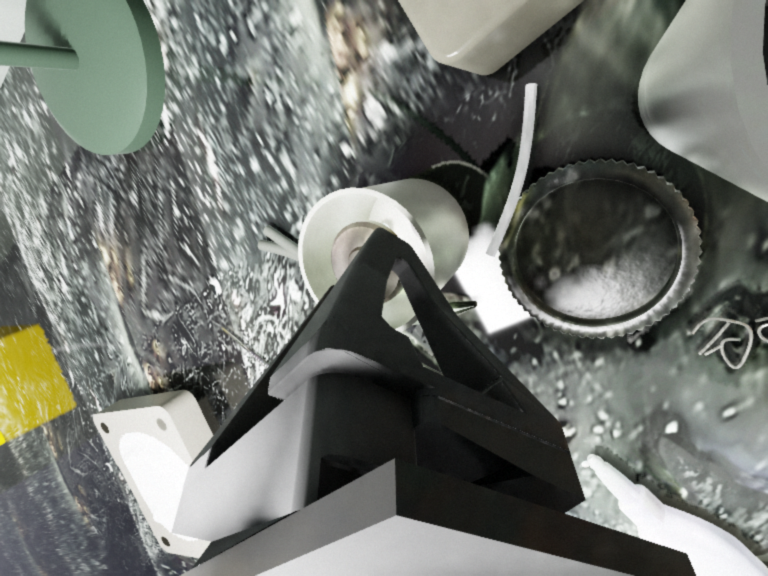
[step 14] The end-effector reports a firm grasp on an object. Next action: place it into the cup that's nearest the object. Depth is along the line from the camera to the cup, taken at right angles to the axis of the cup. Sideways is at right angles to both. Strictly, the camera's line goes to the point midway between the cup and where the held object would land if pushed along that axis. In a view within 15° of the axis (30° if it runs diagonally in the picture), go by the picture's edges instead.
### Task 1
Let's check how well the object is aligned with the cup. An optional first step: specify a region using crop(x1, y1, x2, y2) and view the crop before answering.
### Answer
crop(180, 80, 520, 420)
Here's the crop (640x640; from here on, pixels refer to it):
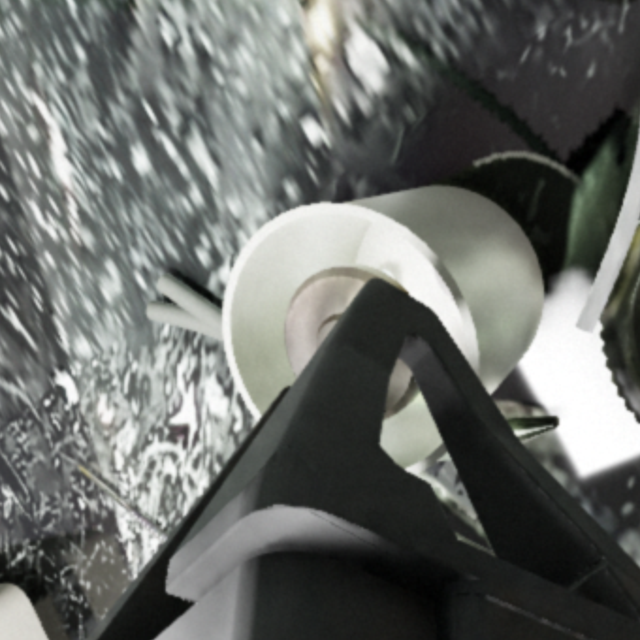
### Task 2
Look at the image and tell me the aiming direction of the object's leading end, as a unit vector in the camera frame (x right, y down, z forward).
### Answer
[0.47, -0.31, 0.83]
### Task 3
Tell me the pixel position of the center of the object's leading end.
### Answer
(361, 341)
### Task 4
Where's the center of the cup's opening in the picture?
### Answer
(341, 350)
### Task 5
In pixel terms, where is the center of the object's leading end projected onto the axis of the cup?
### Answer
(329, 358)
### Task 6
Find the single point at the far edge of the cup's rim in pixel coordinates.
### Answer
(252, 403)
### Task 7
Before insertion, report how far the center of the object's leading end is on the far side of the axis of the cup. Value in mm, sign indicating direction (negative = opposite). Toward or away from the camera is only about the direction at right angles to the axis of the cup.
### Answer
-8.6
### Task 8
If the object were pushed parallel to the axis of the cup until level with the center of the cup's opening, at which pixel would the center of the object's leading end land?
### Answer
(373, 334)
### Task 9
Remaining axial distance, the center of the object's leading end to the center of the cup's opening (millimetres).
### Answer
5.1 mm
